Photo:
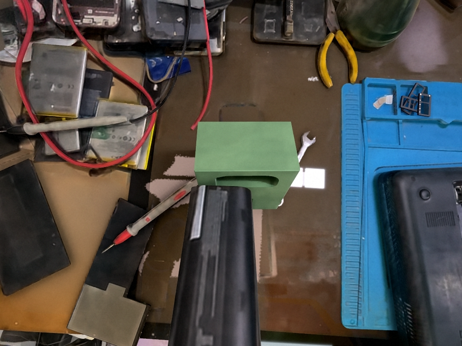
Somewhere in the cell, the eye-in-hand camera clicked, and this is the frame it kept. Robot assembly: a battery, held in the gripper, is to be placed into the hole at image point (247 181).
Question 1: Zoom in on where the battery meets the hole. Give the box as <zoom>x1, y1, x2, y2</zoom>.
<zoom>140, 116, 370, 346</zoom>
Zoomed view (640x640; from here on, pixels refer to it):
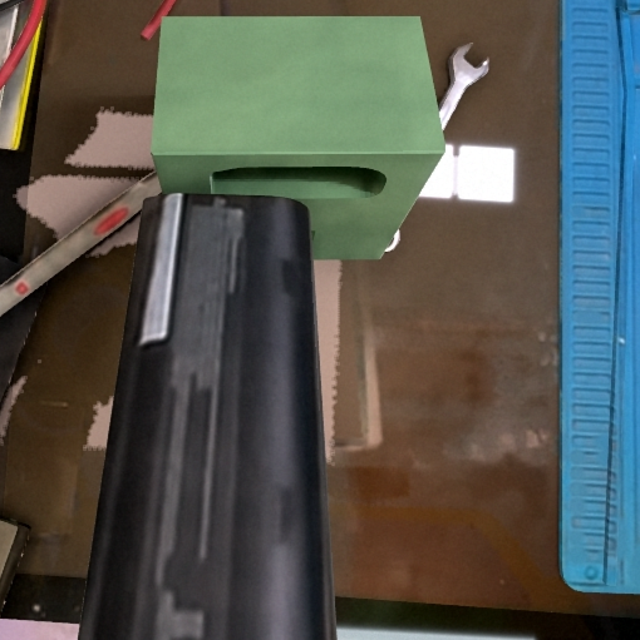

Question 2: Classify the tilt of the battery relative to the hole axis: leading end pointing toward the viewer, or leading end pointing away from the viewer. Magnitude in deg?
9 degrees away

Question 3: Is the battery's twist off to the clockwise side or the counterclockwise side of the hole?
clockwise

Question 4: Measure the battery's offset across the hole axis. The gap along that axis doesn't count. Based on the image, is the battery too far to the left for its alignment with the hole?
Yes

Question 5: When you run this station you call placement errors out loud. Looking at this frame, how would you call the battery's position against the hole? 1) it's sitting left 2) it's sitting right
1

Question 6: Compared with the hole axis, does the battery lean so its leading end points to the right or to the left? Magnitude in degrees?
1 degree right

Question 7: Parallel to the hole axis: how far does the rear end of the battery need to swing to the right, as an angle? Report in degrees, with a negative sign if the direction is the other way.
1

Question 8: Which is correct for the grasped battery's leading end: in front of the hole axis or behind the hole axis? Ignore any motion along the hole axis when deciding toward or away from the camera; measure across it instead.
behind

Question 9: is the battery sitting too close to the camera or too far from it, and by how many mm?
too far from the camera, 9.3 mm

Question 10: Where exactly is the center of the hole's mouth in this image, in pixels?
[298, 183]

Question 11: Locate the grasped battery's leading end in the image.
[228, 211]

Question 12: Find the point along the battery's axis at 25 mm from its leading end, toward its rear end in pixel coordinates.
[224, 294]

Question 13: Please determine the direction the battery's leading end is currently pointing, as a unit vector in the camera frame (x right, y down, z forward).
[0.01, -0.79, 0.62]

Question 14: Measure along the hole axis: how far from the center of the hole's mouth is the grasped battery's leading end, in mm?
3.5 mm

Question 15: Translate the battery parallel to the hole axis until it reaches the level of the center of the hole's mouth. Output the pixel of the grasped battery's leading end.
[228, 199]

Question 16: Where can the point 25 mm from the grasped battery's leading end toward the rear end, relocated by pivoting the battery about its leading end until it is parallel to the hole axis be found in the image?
[227, 300]

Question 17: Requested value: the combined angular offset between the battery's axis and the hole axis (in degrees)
9
